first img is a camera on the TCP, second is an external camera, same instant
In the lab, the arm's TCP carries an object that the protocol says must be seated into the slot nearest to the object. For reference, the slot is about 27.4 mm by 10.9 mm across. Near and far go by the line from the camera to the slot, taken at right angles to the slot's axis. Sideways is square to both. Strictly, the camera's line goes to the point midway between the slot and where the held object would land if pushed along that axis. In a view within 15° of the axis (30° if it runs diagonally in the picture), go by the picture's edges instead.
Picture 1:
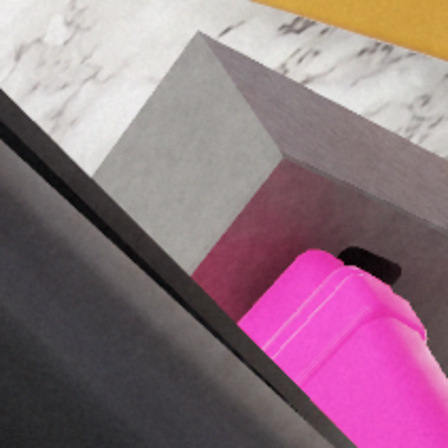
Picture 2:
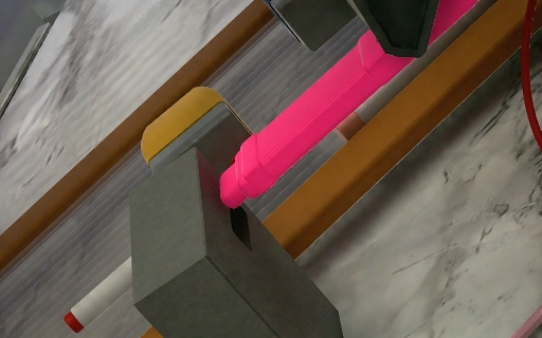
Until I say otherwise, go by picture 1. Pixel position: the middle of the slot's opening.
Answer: (311, 335)
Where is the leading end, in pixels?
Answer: (276, 302)
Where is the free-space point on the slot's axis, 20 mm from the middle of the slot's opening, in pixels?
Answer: (379, 446)
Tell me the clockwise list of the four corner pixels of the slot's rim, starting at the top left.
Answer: (348, 242), (407, 268), (278, 419), (217, 400)
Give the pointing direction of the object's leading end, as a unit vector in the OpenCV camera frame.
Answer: [-0.26, -0.56, 0.79]
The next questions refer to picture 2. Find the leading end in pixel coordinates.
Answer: (224, 195)
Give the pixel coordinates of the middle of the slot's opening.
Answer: (239, 221)
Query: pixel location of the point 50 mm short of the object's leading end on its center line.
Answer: (335, 95)
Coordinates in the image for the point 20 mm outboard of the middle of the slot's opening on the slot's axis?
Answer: (288, 188)
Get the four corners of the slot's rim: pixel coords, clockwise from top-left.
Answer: (227, 190), (246, 213), (252, 253), (232, 230)
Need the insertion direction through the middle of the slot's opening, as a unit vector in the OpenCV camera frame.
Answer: [-0.80, 0.55, 0.22]
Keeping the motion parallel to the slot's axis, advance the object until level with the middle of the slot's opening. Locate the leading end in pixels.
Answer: (221, 197)
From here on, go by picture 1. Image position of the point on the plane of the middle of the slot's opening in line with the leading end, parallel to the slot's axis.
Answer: (273, 296)
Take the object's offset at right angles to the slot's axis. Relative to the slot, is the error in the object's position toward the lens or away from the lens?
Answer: Toward the lens
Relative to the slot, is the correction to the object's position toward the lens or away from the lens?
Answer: Away from the lens
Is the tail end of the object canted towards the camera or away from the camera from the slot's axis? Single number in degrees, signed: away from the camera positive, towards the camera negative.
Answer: -7.0
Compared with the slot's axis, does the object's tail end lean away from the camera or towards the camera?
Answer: towards
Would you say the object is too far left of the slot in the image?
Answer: Yes
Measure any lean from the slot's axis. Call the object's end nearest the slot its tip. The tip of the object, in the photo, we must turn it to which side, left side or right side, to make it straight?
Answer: left
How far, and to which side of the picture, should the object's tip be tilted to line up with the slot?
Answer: 2.7° to the left
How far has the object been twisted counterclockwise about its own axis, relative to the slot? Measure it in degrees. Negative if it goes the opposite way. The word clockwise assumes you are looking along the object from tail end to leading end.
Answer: -4.4
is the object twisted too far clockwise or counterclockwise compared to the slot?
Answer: clockwise
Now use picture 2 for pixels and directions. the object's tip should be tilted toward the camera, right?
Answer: yes
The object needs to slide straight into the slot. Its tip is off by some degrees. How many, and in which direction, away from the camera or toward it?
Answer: 2.4 degrees, away from the camera.
